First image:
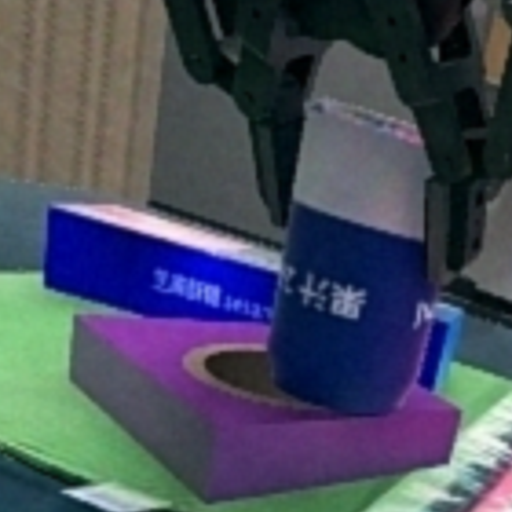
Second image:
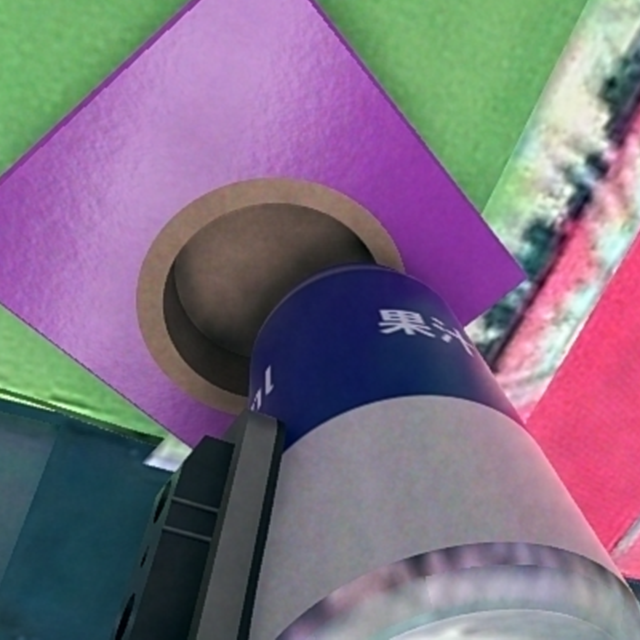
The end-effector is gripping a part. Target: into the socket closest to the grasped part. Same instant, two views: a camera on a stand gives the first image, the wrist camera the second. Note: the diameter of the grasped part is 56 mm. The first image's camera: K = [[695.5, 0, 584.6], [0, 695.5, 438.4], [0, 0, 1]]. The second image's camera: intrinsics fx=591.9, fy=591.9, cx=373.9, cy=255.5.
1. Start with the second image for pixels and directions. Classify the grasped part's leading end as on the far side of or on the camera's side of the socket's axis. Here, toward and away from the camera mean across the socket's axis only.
Far side

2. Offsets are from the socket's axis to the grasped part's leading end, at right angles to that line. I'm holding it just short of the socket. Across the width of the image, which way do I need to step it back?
To the left.

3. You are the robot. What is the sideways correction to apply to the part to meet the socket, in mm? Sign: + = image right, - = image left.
-19 mm
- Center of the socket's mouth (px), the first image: (287, 375)
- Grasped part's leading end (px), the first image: (339, 389)
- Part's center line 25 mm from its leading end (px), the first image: (352, 328)
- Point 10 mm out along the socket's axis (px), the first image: (291, 351)
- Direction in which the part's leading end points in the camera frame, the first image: [-0.29, 0.91, 0.29]
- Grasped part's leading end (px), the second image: (353, 343)
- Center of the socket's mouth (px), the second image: (277, 307)
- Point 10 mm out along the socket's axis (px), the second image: (277, 325)
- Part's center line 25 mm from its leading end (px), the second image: (368, 395)
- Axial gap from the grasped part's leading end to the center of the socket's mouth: 2 mm
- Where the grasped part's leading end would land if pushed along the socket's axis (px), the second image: (352, 339)
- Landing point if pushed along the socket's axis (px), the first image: (338, 395)

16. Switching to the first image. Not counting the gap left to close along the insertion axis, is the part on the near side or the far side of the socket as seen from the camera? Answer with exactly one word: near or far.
near

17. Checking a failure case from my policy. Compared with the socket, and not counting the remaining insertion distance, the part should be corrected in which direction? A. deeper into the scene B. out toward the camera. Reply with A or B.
A

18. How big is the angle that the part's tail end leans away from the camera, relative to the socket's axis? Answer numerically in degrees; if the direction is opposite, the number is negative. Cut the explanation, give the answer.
0
